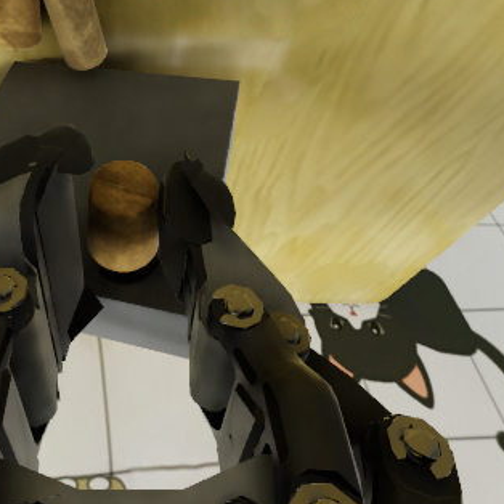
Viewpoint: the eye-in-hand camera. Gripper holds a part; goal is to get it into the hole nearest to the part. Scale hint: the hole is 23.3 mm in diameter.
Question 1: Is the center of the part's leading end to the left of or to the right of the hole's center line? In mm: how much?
0 mm
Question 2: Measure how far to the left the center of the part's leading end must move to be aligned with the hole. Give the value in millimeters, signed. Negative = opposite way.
0
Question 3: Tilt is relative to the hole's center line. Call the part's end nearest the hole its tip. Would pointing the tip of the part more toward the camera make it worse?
No
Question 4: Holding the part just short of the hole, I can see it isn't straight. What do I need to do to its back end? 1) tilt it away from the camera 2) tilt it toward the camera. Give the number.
1
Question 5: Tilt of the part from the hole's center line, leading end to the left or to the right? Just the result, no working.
left
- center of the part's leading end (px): (123, 238)
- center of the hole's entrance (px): (126, 250)
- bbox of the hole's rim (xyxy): [90, 219, 162, 284]
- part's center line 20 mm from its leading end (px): (123, 207)
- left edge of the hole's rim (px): (90, 257)
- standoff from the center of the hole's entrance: 8 mm
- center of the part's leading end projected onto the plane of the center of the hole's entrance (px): (125, 250)
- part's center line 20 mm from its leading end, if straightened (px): (115, 202)
